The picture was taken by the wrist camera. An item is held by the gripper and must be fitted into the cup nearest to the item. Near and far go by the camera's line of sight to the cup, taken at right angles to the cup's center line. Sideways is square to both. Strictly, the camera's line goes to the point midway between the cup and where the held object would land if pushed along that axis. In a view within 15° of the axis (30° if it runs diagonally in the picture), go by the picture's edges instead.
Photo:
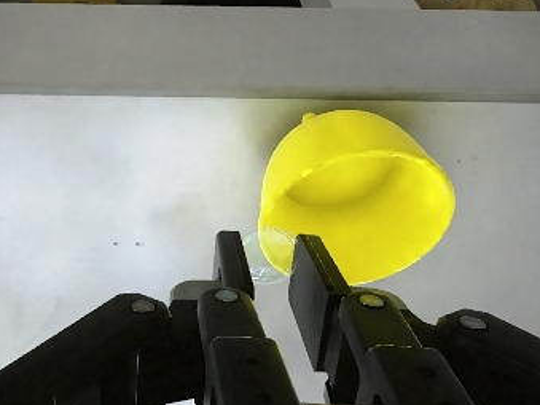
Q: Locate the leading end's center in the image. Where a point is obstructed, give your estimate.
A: (264, 249)
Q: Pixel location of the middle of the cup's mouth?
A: (354, 226)
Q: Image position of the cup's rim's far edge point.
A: (364, 280)
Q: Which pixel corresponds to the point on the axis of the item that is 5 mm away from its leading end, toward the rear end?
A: (266, 260)
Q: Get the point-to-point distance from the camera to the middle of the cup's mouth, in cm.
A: 19.5 cm
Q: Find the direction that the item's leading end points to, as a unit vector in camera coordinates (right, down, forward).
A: [0.05, -0.60, 0.80]
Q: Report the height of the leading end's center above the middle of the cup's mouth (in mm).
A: 14.8 mm
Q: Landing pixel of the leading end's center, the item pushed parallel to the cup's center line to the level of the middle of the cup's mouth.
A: (258, 214)
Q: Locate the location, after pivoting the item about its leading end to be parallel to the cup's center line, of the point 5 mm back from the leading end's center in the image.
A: (266, 262)
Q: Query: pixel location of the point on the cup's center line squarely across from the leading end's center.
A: (366, 261)
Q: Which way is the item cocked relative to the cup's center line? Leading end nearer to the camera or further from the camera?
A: further
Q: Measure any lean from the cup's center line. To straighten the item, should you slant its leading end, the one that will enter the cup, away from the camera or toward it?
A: toward
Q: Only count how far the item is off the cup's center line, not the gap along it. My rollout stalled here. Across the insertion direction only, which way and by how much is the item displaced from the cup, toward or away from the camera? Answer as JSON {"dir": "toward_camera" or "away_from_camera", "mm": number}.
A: {"dir": "toward_camera", "mm": 14.8}
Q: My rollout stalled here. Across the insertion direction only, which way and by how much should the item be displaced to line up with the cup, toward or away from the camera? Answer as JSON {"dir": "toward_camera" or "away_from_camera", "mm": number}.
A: {"dir": "away_from_camera", "mm": 14.8}
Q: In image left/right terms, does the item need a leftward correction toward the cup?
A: No
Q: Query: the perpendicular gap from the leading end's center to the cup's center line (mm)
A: 30.5 mm
